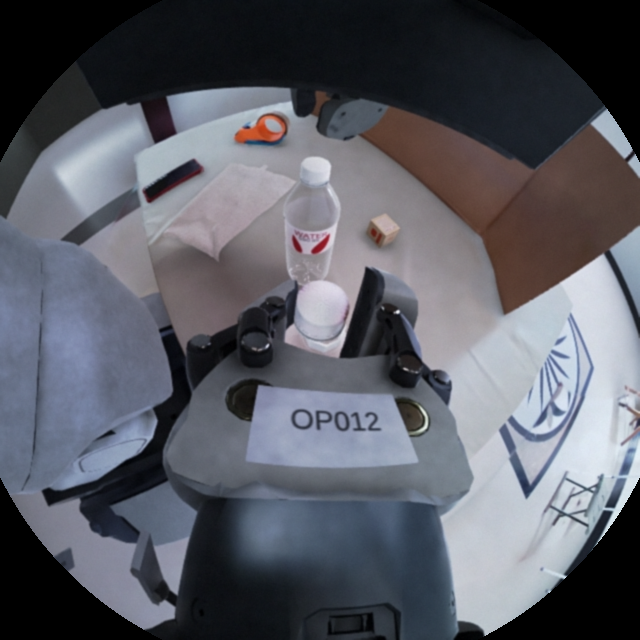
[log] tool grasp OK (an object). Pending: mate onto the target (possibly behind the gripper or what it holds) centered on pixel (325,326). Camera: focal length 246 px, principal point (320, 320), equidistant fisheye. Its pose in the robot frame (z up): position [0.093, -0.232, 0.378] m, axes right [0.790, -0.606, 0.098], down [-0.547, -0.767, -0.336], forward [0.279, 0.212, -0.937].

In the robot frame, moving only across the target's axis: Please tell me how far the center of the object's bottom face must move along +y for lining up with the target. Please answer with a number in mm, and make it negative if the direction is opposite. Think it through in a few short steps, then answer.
Move right ≈ 5.3 mm, along [0.58, -0.82, 0.00]
Move to the far side ≈ -2.6 mm, along [0.82, 0.58, 0.00]
y: 5.3 × -0.82 + -2.6 × 0.58 = -5.9 mm
So: -5.9

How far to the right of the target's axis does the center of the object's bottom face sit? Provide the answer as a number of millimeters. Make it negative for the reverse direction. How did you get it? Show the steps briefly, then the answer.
Bottom at (319, 317), target at (325, 326)
Gap along the axis ≈ 3.7 mm
Pushed straight on, it lands at (318, 319)
Its miss has a component of 8.2 px left
Scale that way ≈ 1.55 px/mm
Offset = 8.2 / 1.55 = 5.3 mm
So: -5.3

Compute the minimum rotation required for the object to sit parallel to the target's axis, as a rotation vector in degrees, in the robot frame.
[5, -6, 0]

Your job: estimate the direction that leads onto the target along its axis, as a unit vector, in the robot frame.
[0.00, 0.00, -1.00]

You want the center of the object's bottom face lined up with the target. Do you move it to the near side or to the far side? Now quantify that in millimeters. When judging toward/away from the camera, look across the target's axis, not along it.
Near side, 2.6 mm

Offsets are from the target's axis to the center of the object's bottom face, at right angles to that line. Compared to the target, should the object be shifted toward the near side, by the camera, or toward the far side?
Toward the near side, 2.6 mm.

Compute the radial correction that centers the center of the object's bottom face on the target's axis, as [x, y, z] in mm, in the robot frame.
[0.9, -5.8, 0.0]

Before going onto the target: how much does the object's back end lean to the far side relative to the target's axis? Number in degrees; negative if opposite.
8

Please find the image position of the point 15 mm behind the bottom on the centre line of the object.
(322, 305)

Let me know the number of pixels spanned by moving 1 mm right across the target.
1.6

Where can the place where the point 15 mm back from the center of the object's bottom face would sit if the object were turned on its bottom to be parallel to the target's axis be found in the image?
(321, 308)
